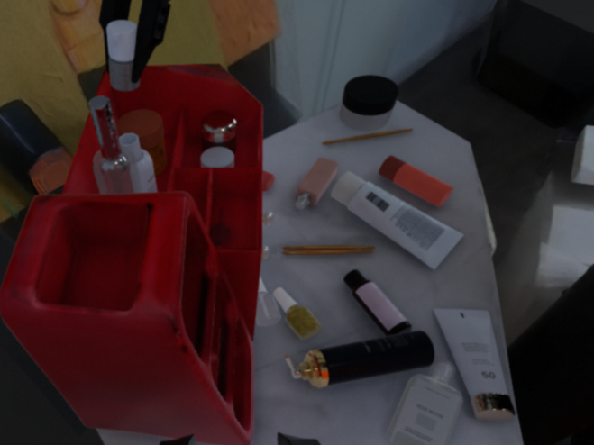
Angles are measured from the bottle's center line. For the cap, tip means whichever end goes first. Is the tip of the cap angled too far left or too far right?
Too far left
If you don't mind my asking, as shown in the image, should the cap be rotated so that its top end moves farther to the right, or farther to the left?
Its top end should move 8° farther to the left.
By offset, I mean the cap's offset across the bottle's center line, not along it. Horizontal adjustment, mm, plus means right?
-7.1 mm
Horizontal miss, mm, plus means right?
7.1 mm
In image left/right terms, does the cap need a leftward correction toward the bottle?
Yes
